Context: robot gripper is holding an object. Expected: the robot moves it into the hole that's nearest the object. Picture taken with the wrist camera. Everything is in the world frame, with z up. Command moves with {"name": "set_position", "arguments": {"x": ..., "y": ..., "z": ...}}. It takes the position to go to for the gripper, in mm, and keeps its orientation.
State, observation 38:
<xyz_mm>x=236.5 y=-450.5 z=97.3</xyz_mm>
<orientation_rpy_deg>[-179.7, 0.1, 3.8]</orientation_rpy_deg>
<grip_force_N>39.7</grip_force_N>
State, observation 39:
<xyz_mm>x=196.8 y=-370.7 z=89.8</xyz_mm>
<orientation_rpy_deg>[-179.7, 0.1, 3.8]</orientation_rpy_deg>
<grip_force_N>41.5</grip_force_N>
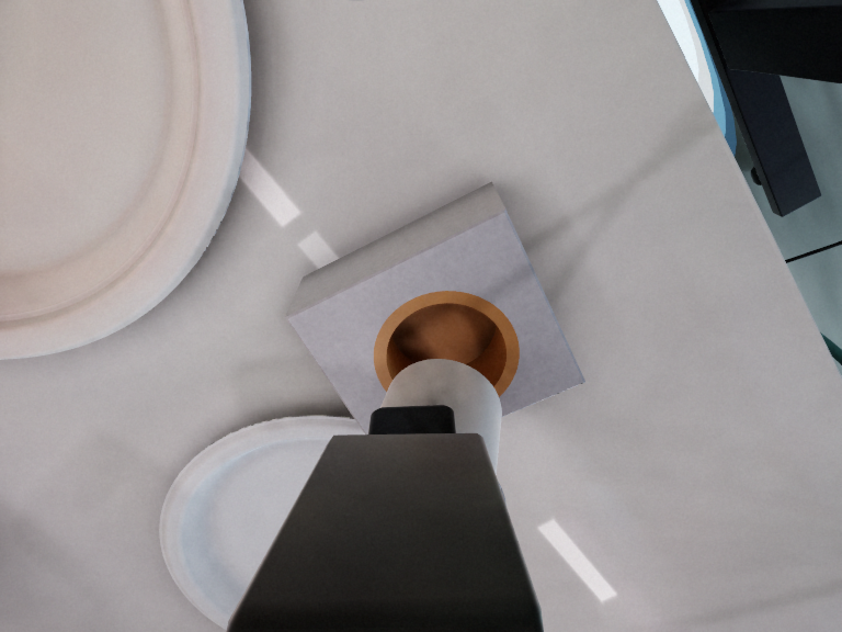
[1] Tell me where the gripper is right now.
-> x=196.8 y=-370.7 z=89.8
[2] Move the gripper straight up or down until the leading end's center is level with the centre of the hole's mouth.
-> {"name": "set_position", "arguments": {"x": 196.8, "y": -370.7, "z": 70.2}}
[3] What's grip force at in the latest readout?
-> 41.5 N
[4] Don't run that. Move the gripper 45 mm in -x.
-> {"name": "set_position", "arguments": {"x": 151.8, "y": -370.7, "z": 89.8}}
